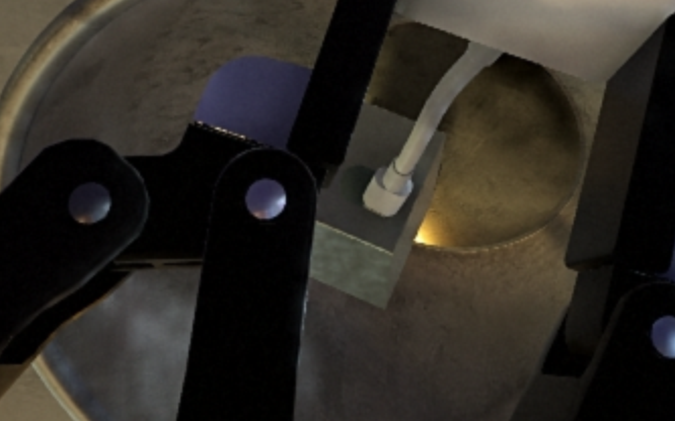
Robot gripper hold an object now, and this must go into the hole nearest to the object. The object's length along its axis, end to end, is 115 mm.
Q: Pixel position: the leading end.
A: [374, 211]
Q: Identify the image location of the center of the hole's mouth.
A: [365, 187]
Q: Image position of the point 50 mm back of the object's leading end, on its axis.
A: [432, 126]
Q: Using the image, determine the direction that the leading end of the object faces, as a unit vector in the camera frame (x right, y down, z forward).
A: [-0.23, 0.49, 0.84]
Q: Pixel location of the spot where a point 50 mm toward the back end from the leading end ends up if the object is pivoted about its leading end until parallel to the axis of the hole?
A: [384, 104]
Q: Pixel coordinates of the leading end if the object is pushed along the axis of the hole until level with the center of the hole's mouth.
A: [374, 214]
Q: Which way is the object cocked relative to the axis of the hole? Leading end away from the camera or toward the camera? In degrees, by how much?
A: away, 4°
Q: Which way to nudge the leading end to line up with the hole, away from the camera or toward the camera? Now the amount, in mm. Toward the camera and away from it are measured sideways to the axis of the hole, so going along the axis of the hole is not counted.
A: away, 6 mm
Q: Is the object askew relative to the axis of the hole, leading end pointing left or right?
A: left
